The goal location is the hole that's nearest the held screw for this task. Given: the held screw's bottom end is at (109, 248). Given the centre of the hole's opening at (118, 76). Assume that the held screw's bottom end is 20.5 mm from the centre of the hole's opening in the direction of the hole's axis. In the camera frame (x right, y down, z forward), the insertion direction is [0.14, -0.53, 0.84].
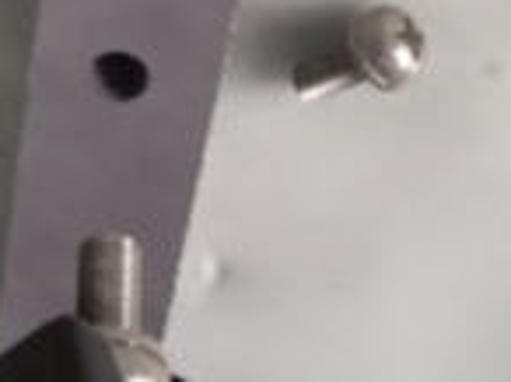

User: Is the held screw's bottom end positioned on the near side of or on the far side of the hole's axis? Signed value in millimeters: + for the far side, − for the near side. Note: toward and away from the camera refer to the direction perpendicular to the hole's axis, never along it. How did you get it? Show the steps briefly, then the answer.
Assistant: Leading end at (109, 248), hole at (118, 76)
Gap along the axis ≈ 20.5 mm
Pushed straight in, it lands at (137, 82)
Its miss has a component of 1.9 px to the far side
Scale that way ≈ 9.12 px/mm
Offset = 1.9 / 9.12 = 0.2 mm
Final answer: 0.2

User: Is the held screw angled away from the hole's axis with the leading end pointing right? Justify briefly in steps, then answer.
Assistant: Leading end at (109, 248)
10 mm back along its center line: (106, 363)
If it were straight, that would be at (92, 350)
The difference has a component of 16.6 px right
At about 14.39 px/mm, that's 16.6 / 14.39 = 1.2 mm
Its rear end leans asin(1.2 / 10) = 7° that way, so its leading end points left
Final answer: No

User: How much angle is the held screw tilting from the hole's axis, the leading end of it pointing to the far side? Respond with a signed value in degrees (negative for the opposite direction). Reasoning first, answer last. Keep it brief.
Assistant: If it were straight, the held screw would be seen about 44° from end-on
It's seen about 51° from end-on
Its rear end leans 51 - 44 = 7° to the far side, so its leading end points to the near side
Final answer: -7
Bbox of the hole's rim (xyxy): [87, 51, 149, 101]
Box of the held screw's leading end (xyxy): [78, 228, 140, 268]
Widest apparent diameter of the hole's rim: 62 px
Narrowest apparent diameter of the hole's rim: 48 px
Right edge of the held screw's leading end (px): (140, 251)
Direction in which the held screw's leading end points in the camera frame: [0.04, -0.63, 0.77]
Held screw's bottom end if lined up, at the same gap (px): (87, 242)
